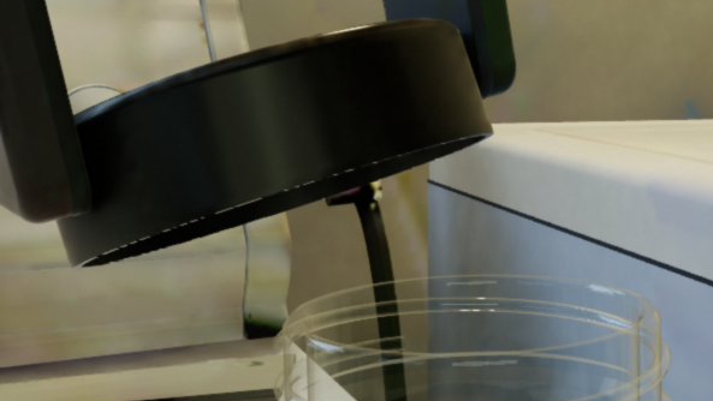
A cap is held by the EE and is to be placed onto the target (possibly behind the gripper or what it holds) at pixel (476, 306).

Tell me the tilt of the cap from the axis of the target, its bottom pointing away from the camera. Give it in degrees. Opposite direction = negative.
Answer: -9
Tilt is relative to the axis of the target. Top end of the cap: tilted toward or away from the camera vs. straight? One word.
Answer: away
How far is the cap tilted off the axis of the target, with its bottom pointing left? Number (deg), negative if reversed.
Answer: -18
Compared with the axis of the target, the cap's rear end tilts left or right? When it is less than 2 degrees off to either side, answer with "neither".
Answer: Left
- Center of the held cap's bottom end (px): [293, 200]
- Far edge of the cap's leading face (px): [316, 203]
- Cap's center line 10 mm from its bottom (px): [267, 121]
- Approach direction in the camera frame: [-0.01, 1.00, 0.07]
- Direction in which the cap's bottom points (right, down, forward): [0.32, 0.95, -0.03]
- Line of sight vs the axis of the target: 77 degrees
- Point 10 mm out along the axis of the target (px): [476, 224]
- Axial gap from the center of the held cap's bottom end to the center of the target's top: 12.7 mm
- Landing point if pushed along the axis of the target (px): [294, 305]
